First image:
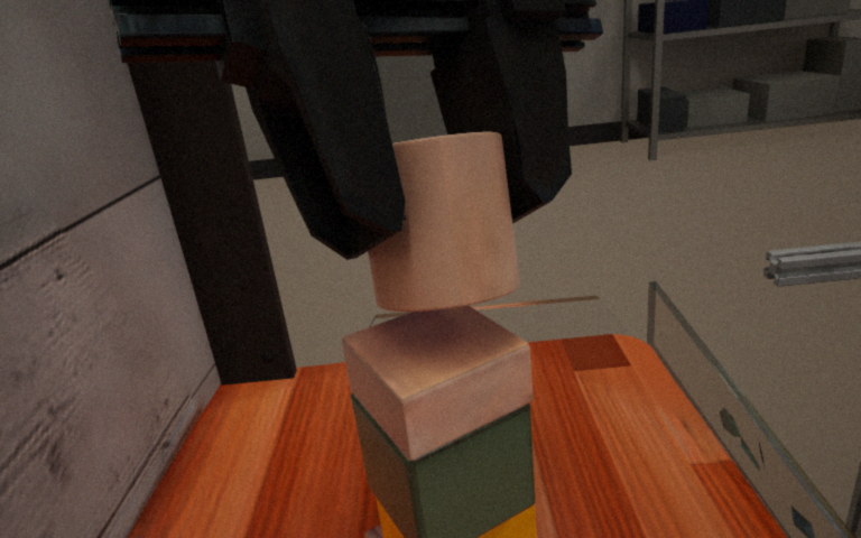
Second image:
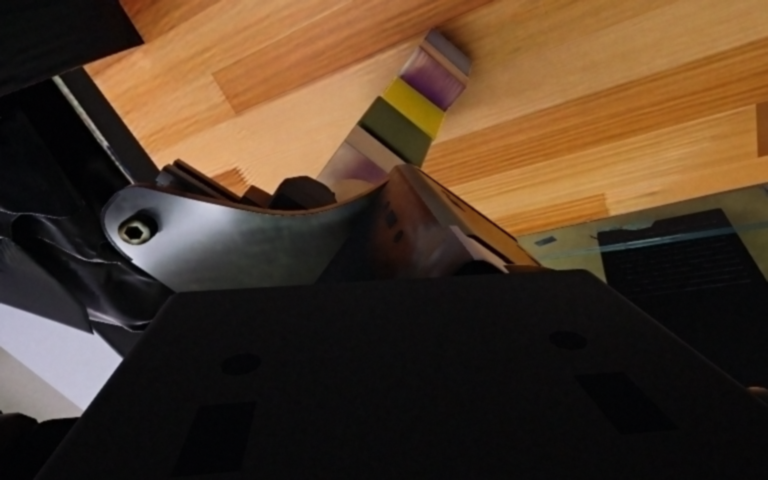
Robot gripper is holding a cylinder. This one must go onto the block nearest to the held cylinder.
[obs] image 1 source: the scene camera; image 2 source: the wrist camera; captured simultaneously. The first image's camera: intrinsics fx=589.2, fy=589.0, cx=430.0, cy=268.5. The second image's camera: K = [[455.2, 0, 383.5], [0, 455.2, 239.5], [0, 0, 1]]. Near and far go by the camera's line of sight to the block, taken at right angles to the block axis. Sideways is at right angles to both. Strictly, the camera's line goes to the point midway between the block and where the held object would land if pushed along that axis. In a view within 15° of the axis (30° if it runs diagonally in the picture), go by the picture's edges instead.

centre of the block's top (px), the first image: (431, 339)
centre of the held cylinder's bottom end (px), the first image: (447, 294)
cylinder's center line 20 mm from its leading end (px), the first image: (434, 195)
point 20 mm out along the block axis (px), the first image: (420, 250)
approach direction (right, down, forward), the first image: [0.10, 0.91, 0.40]
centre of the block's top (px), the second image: (356, 192)
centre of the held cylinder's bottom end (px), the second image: (353, 217)
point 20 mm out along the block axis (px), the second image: (339, 222)
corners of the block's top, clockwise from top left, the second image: (344, 139), (412, 191), (367, 238), (304, 192)
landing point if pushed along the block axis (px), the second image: (361, 202)
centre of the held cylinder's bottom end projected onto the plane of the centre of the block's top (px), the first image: (452, 337)
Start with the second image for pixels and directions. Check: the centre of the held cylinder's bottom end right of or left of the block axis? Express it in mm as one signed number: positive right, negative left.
3
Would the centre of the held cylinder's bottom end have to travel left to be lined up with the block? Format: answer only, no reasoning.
yes
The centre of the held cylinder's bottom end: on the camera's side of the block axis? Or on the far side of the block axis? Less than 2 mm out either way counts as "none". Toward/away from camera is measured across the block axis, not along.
far side
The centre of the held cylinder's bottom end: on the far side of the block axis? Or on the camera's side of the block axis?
far side
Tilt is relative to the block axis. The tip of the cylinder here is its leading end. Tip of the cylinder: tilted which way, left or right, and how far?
8° to the left
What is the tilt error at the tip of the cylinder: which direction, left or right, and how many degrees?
Left, 8°
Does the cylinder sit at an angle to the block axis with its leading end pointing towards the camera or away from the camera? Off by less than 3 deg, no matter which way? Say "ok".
away
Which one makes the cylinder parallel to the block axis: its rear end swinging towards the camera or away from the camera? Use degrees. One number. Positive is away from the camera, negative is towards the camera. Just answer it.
14
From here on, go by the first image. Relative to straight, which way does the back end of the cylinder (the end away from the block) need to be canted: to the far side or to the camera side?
Camera side
